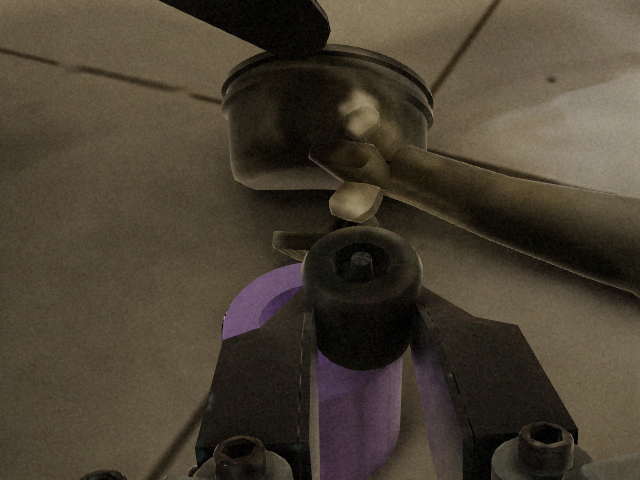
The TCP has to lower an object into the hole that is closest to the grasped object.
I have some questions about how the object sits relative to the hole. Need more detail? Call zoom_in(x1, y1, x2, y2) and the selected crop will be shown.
zoom_in(180, 110, 550, 480)
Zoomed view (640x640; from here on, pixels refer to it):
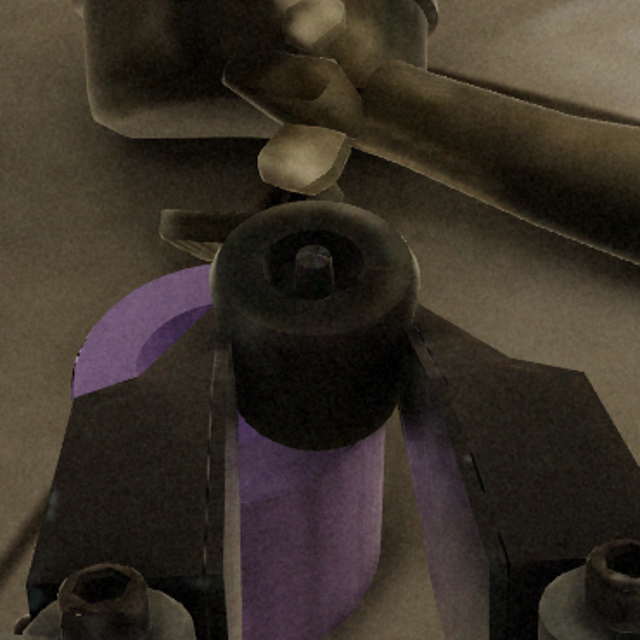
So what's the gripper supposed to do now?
Shift the object 10 mm left and 16 mm away from the camera. Then slide it straight in.
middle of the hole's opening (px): (228, 370)
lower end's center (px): (315, 392)
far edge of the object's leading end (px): (310, 331)
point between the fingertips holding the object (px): (310, 326)
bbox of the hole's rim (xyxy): [133, 302, 323, 445]
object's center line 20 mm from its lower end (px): (313, 255)
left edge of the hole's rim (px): (133, 374)
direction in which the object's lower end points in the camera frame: [0.05, 0.75, 0.66]
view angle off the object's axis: 41°
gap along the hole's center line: 13 mm
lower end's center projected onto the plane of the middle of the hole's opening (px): (317, 469)
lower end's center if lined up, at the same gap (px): (221, 292)
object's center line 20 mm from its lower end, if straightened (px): (313, 256)
